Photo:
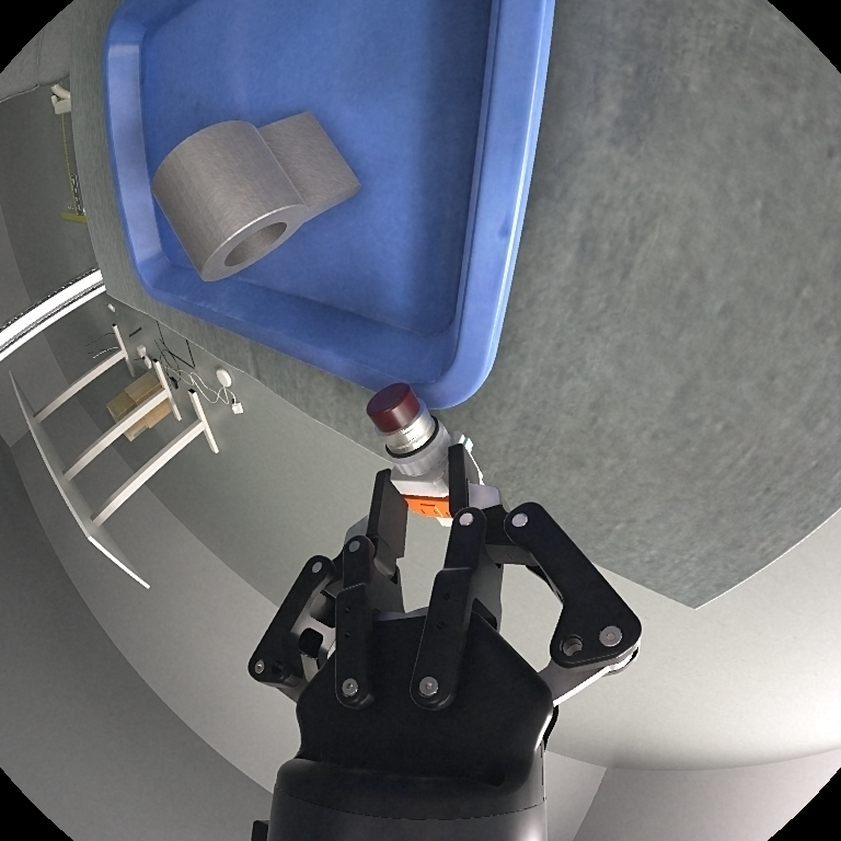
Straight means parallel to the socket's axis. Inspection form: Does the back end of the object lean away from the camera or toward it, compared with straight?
The back end leans 11° away from the camera.
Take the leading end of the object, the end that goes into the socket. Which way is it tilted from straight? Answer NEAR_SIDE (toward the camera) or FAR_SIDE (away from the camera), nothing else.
NEAR_SIDE
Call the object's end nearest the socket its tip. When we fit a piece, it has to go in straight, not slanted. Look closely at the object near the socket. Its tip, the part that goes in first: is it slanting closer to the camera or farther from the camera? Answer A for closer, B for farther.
A
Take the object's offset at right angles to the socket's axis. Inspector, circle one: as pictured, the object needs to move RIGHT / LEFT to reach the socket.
Left
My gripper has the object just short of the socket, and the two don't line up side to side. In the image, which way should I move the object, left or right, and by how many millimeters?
Left, 11 mm
